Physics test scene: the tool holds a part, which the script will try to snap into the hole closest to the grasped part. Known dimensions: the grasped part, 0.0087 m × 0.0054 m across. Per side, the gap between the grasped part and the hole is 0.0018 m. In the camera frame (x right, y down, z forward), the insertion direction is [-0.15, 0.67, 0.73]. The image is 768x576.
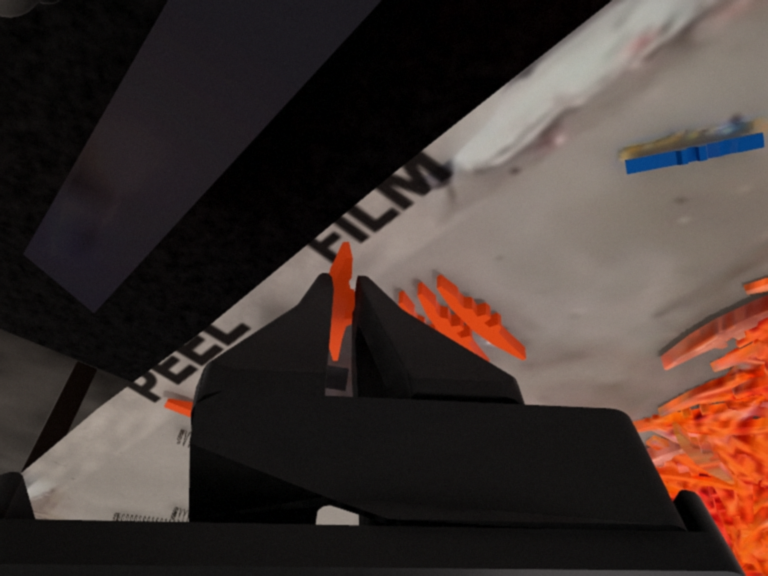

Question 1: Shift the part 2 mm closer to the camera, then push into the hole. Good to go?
Not yet. That move goes the wrong way. Tilt the part's rear end 4 degrees farther from the camera, pivoting on its leading end. Turn it 17 degrees clockwise, as seen from its rear end. Move the part 2 mm farther from the camera. Then slide it straight in.
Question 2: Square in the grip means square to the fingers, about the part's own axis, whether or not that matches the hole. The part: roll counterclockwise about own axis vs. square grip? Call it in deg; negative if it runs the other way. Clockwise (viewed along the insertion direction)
10
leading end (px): (333, 353)
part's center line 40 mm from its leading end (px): (346, 270)
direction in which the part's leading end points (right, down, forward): [-0.15, 0.62, 0.77]
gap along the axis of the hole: 16 mm
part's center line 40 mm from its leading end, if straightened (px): (348, 262)
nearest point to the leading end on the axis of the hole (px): (333, 347)
